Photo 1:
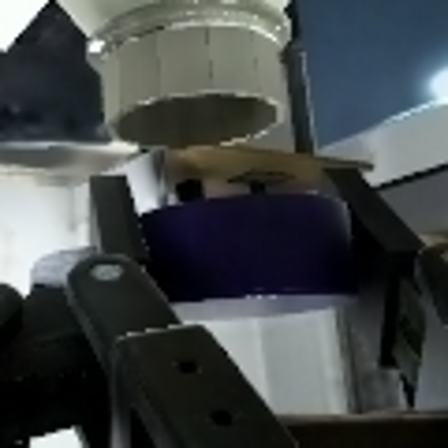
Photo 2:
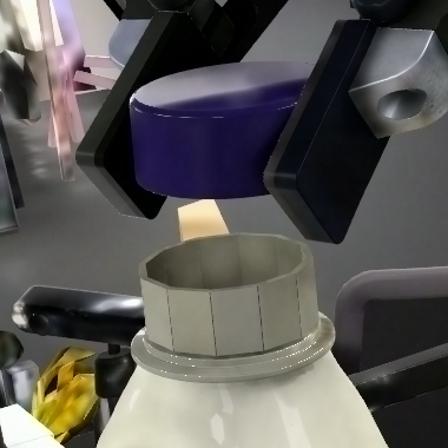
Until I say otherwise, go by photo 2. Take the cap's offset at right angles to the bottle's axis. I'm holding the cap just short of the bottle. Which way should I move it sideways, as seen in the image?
Left.
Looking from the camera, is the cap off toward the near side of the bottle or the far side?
Near side
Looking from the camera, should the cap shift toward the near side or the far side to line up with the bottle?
Far side
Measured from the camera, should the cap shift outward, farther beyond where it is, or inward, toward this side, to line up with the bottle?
Outward
